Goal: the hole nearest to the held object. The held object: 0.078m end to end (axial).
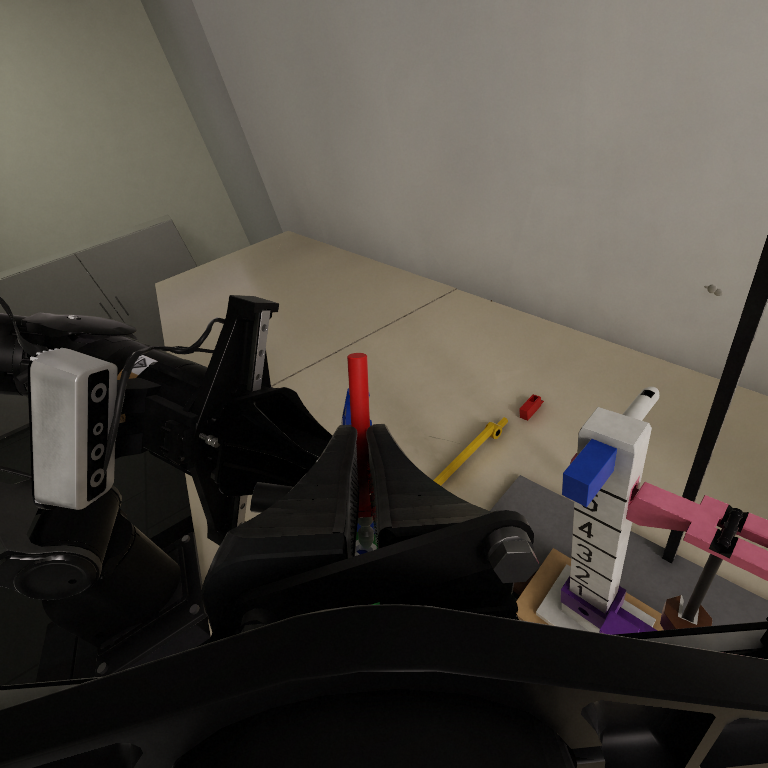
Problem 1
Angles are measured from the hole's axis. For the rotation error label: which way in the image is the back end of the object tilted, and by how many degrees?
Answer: Left, 13°

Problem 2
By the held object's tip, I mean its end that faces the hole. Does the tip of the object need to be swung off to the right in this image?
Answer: No.

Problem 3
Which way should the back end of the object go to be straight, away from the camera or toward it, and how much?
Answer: Away from the camera, 4 degrees.

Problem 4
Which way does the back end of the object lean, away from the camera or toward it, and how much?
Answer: Toward the camera, 4 degrees.

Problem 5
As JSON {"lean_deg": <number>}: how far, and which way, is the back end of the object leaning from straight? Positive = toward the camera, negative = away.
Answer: {"lean_deg": 4}
